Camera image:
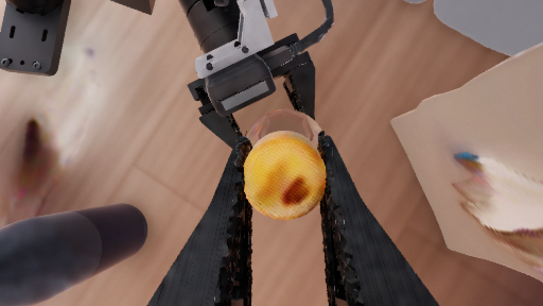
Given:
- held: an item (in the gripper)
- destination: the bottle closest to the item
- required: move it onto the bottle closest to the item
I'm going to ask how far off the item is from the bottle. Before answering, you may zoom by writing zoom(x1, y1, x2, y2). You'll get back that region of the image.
zoom(220, 80, 410, 270)
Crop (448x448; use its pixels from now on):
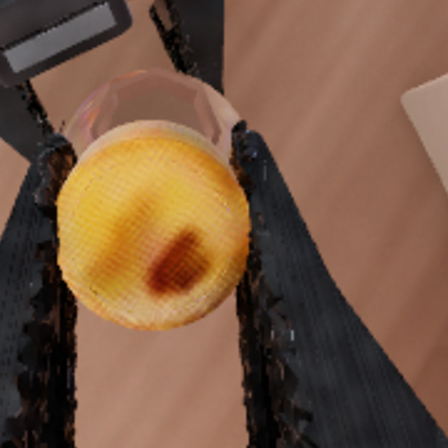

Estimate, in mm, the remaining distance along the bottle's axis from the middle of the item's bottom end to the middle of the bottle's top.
Unclear from nearly end-on: about 2 to 16 mm. A look from the side would help.

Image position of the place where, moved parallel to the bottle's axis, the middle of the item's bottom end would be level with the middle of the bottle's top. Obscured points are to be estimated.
[152, 207]

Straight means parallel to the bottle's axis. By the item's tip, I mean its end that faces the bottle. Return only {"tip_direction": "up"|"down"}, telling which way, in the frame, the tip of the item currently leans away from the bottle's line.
{"tip_direction": "up"}

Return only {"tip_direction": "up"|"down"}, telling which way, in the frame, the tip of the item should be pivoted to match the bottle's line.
{"tip_direction": "down"}

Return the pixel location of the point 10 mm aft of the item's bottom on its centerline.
[151, 222]

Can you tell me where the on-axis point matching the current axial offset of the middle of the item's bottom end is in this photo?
[155, 122]

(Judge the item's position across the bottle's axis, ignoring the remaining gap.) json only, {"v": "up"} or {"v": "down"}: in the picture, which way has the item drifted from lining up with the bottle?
{"v": "down"}

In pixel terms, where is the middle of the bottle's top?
[155, 131]

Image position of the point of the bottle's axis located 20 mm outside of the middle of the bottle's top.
[155, 113]

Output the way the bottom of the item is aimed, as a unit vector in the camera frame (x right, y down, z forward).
[0.06, -0.22, 0.97]

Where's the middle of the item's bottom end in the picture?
[152, 205]

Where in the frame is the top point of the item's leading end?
[151, 119]

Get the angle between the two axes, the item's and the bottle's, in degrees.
18°
